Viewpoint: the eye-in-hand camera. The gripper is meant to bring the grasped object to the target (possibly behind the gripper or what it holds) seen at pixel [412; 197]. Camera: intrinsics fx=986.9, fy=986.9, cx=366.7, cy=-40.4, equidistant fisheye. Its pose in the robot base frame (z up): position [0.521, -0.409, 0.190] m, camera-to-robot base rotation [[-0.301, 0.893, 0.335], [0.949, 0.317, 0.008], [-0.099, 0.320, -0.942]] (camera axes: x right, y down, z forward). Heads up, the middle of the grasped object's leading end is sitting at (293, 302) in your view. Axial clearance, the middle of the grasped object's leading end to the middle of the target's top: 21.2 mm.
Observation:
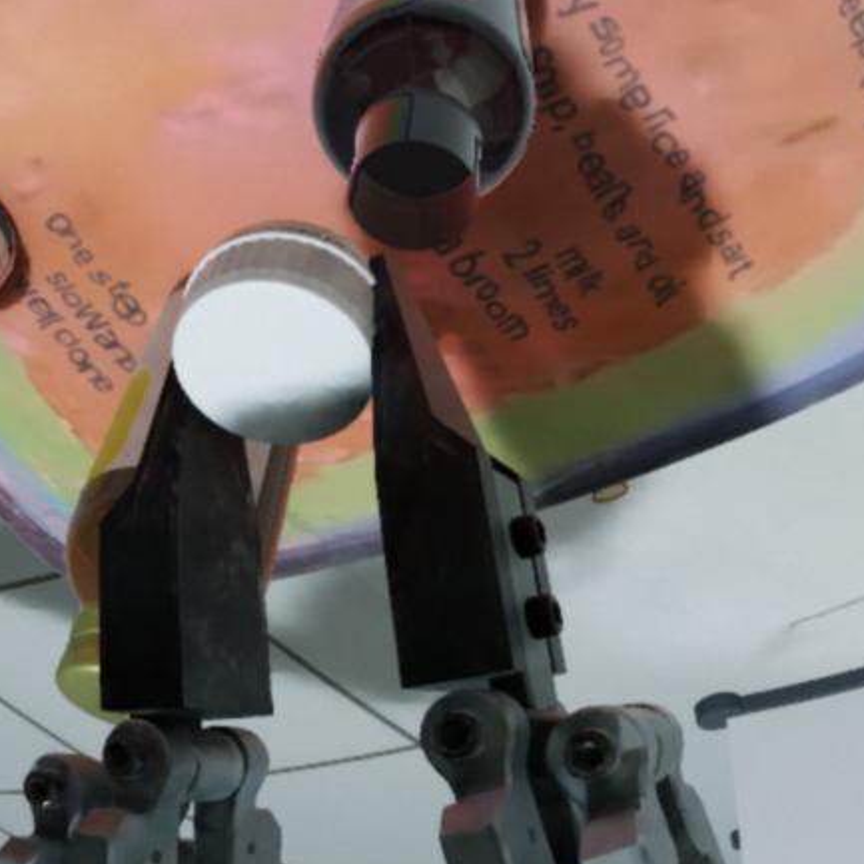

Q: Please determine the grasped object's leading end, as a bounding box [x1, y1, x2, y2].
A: [198, 218, 389, 379]
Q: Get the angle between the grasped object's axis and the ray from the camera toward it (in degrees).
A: 34
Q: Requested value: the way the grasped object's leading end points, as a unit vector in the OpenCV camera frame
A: [0.10, -0.21, 0.97]
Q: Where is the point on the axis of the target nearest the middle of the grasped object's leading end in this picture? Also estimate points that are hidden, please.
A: (403, 279)
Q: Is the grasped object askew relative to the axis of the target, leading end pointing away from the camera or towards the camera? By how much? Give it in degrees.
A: 7 deg away
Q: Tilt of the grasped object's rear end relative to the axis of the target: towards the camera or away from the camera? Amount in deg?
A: 7 deg towards
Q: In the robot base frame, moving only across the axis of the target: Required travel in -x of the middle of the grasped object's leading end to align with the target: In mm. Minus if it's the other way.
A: 10.0
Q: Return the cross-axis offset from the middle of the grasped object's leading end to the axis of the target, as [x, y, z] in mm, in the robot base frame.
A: [-10.0, 13.2, 0.0]
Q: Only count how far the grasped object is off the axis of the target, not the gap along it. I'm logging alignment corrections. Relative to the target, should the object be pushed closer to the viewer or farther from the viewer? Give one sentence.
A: It should be pushed closer to the viewer.
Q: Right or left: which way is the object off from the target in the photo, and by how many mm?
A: Left, 14.5 mm
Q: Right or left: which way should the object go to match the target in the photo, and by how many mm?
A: Right, 14.5 mm
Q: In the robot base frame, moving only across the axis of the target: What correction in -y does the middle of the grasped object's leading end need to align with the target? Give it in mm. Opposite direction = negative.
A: -13.2
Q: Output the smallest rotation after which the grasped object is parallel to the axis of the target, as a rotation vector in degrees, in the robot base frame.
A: [-2, 6, 0]
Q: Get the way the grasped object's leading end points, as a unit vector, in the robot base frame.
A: [0.11, 0.04, -0.99]
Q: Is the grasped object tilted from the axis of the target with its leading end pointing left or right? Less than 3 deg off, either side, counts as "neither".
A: neither
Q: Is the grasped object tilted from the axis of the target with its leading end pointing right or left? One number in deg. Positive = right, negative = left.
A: 1
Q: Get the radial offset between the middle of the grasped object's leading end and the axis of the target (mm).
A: 16.6
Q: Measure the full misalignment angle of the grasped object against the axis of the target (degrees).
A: 7
